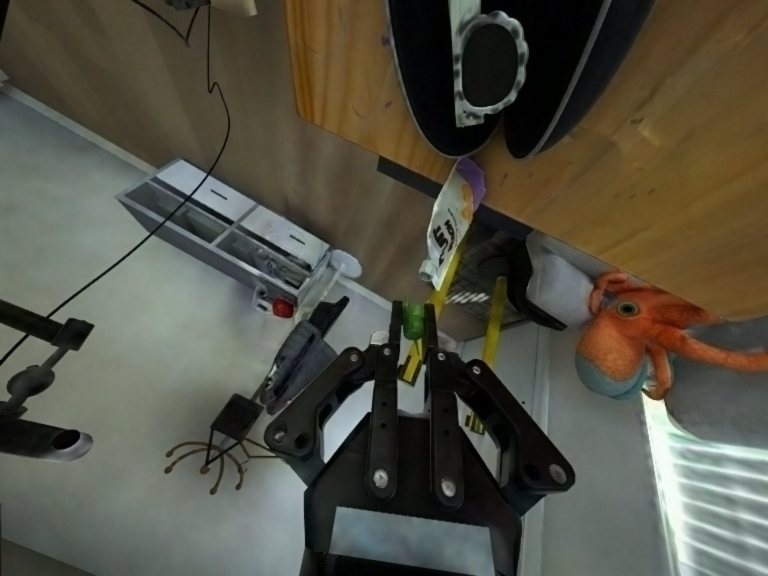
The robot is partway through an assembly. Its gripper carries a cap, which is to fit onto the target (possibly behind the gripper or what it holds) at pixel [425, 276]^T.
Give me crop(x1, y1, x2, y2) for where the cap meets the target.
crop(380, 240, 490, 350)
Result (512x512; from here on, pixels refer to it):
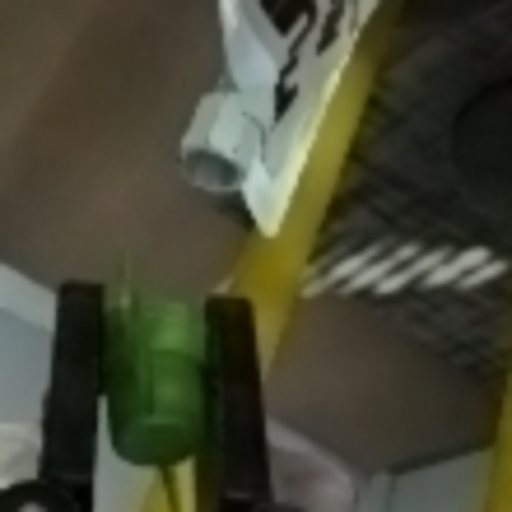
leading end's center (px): [149, 332]
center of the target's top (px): [210, 169]
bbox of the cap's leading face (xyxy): [90, 297, 207, 365]
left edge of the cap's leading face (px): [91, 327]
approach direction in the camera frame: [0.40, -0.77, 0.50]
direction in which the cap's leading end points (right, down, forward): [0.01, -0.75, 0.66]
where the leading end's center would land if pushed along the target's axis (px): [209, 184]

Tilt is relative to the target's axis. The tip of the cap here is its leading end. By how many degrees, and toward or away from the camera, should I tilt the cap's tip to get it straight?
10.7 degrees, toward the camera.

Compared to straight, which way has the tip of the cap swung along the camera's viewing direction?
Away from the camera

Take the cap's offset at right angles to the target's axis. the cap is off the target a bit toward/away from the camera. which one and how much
away, 4 mm

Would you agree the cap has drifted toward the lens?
No

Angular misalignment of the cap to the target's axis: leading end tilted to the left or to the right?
left

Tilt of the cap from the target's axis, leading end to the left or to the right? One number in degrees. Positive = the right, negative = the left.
-21.6
